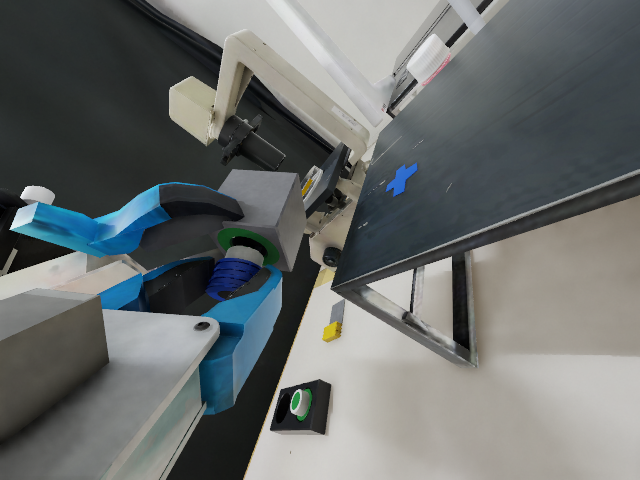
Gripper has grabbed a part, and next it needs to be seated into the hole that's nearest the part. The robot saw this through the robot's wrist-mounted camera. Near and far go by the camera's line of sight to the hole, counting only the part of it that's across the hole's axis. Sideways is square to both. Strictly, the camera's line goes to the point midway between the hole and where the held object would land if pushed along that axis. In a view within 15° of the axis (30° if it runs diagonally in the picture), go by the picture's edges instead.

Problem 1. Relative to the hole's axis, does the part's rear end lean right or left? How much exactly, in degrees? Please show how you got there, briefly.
Leading end at (246, 254)
30 mm back along its center line: (236, 286)
If it were straight, that would be at (232, 285)
The difference has a component of 4.0 px right
At about 1.26 px/mm, that's 4.0 / 1.26 = 3.2 mm
Its rear end leans asin(3.2 / 30) = 6° that way, so its leading end points left
So: 6° right

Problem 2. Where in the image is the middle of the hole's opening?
(248, 248)

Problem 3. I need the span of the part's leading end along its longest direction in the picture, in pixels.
37

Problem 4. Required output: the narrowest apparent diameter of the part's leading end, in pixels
17

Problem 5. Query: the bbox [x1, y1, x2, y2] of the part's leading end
[227, 245, 263, 263]

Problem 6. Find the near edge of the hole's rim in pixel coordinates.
(252, 239)

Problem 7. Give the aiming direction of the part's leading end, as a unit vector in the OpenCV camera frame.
[0.08, -0.82, 0.57]

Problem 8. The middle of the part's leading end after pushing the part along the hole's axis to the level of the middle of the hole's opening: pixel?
(248, 248)
